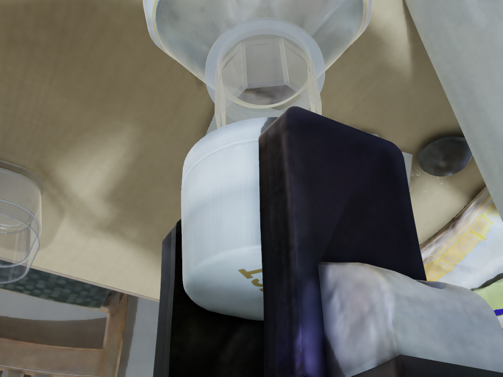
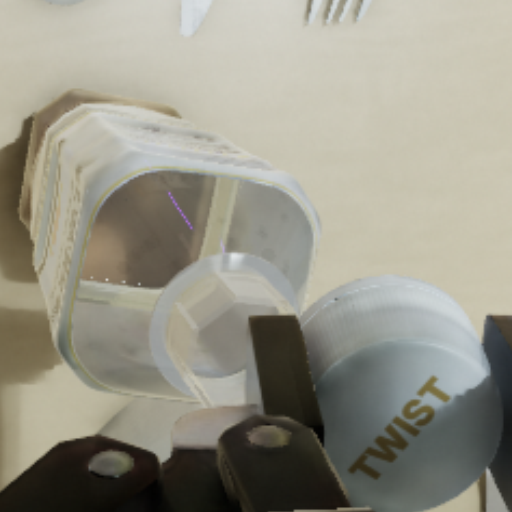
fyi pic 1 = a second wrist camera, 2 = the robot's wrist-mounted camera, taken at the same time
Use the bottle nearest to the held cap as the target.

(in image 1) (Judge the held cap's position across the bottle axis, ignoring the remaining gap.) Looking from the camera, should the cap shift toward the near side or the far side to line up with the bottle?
Far side
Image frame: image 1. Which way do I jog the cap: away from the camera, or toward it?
away
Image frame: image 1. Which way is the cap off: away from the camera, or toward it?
toward
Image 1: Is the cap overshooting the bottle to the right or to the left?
left
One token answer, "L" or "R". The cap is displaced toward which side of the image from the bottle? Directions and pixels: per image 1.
L
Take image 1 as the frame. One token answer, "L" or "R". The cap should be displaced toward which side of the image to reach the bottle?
R
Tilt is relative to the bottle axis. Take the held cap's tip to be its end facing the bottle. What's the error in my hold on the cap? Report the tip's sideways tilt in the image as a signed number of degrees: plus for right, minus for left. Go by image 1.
2°
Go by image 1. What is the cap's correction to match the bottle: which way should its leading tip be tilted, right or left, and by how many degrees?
Left, 2 degrees
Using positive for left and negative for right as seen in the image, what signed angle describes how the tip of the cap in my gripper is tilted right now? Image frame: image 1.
-2°
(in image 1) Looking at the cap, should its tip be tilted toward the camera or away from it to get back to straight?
away
